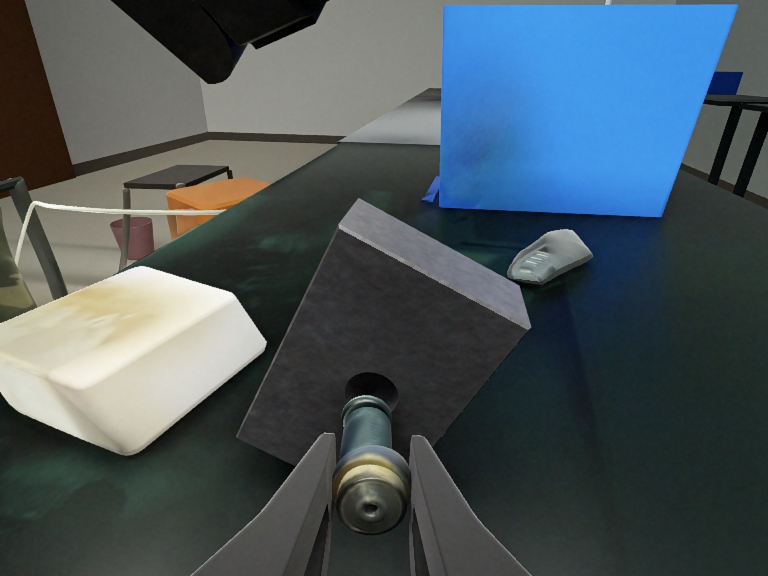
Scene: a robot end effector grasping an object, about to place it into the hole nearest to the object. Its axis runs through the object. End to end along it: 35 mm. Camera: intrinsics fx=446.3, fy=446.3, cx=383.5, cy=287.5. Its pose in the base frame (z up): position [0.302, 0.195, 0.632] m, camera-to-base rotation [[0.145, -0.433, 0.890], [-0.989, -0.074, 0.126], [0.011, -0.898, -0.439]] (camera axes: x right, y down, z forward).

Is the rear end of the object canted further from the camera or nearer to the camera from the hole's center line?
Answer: nearer
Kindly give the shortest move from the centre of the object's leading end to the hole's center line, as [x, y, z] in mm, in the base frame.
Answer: [0.0, -0.3, 2.5]
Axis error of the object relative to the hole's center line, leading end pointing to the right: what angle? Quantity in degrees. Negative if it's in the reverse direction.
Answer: -7
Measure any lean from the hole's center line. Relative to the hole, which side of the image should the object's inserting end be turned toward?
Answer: Right
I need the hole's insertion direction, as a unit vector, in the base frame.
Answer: [1.00, 0.00, 0.00]
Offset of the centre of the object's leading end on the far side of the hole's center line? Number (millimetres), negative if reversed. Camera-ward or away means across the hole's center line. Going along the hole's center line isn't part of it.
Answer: +2.5
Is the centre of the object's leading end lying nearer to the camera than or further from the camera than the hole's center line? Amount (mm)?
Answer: 2.5 mm further
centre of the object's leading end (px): (366,417)
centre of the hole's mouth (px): (371,395)
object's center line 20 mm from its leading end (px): (364,463)
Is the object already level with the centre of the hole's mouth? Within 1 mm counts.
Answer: no
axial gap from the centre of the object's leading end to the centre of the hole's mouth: 6.6 mm
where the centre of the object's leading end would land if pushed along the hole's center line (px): (370,401)
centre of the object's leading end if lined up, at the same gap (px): (367,410)
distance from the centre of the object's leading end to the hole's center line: 2.5 mm
